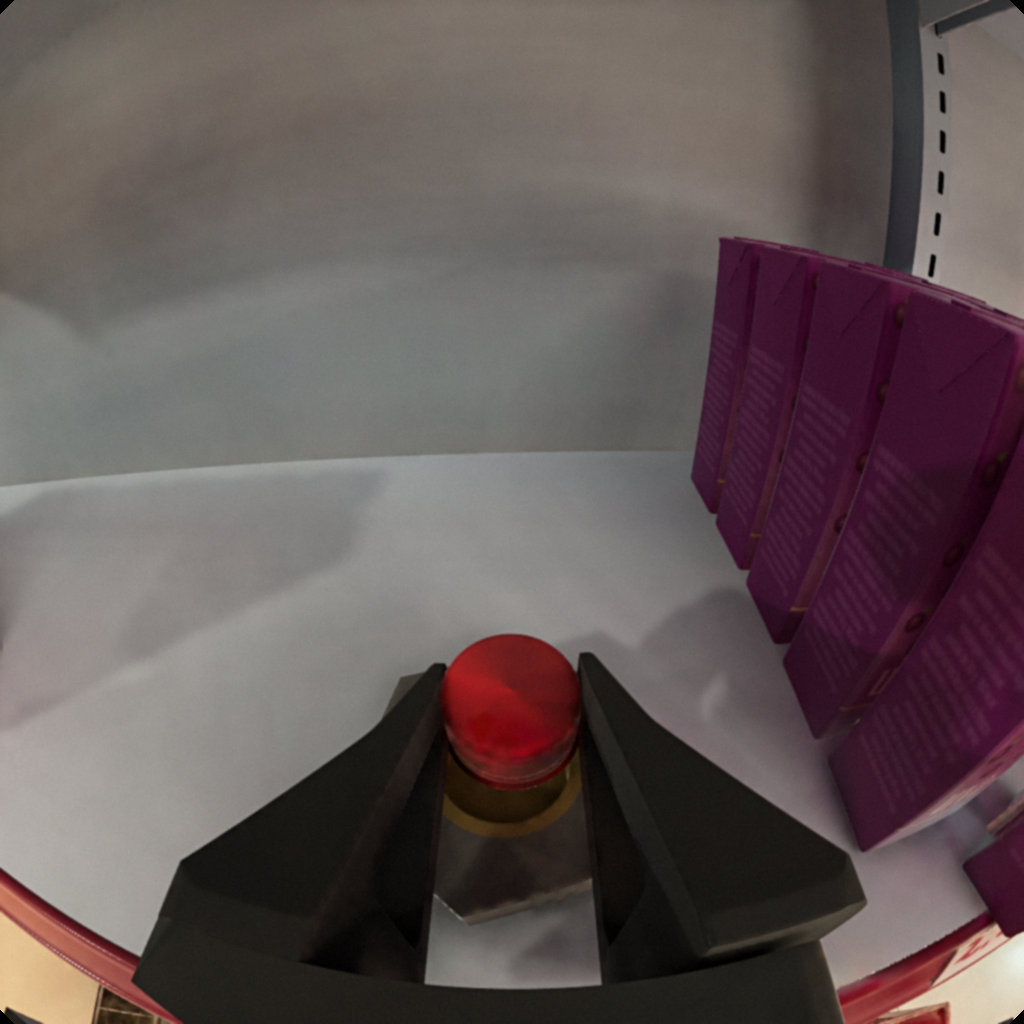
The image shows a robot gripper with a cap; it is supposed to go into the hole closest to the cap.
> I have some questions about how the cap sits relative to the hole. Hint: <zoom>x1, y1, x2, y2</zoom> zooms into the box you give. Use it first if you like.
<zoom>400, 620, 650, 870</zoom>
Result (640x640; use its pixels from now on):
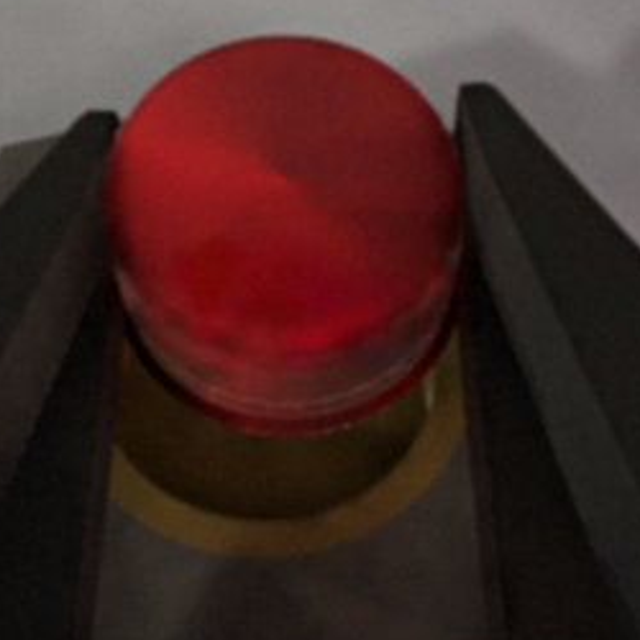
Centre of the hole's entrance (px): [265, 366]
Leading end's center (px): [288, 274]
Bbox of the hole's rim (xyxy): [97, 229, 434, 520]
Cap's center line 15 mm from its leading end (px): [285, 210]
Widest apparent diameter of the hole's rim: 337 px
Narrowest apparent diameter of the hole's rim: 289 px
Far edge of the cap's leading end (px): [276, 125]
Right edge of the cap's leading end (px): [461, 258]
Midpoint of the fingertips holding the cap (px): [286, 147]
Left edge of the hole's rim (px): [97, 374]
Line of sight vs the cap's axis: 21.5°
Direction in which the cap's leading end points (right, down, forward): [0.02, 0.73, 0.69]
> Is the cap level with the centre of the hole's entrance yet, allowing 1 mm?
No
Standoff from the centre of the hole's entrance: 20.0 mm
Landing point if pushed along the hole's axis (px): [294, 365]
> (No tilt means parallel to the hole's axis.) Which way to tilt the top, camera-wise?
Away from the camera.
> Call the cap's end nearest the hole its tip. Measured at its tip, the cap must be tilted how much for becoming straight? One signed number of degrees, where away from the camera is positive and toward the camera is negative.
-8.8°
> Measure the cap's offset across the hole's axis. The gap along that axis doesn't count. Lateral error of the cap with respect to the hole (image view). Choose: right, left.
Right
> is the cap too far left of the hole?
no
